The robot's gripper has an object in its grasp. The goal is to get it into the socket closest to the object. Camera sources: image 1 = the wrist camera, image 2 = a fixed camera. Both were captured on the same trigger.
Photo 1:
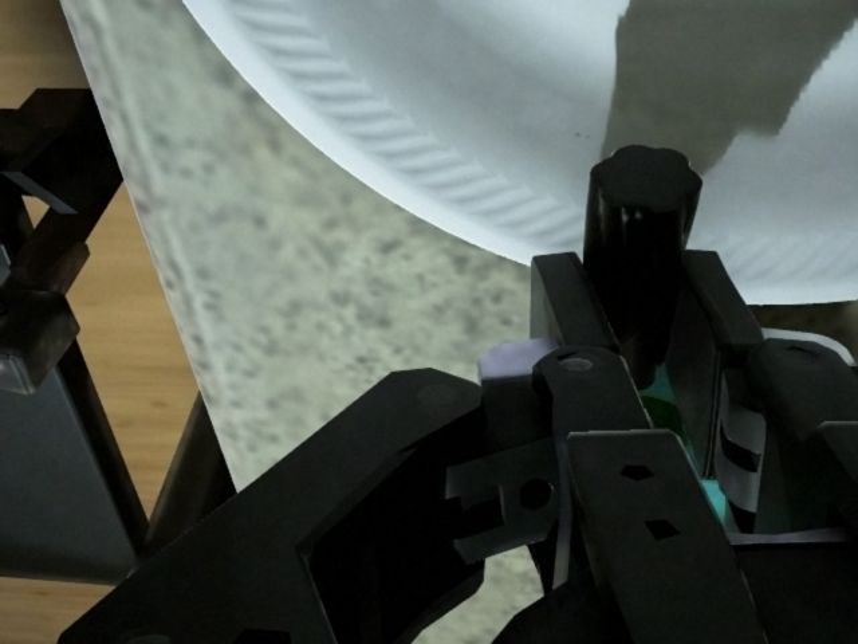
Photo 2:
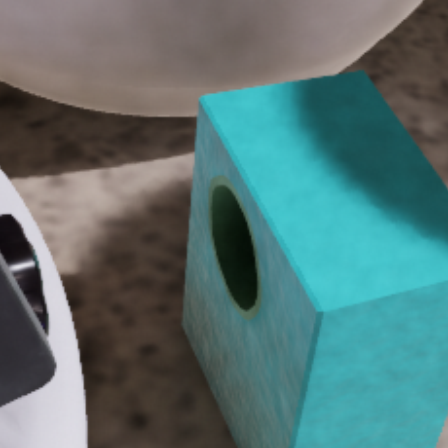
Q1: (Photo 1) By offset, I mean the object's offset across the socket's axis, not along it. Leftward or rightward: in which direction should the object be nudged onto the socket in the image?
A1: Rightward
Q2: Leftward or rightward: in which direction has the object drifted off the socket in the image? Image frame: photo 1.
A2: Leftward
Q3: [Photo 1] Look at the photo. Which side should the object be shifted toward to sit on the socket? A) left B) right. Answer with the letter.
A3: B
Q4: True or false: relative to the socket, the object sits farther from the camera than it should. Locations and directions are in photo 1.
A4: False
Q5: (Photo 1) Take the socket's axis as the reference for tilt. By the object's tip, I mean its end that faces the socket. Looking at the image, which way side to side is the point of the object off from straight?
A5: Left
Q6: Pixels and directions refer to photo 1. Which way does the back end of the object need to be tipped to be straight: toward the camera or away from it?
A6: The back end needs to be tipped away from the camera.
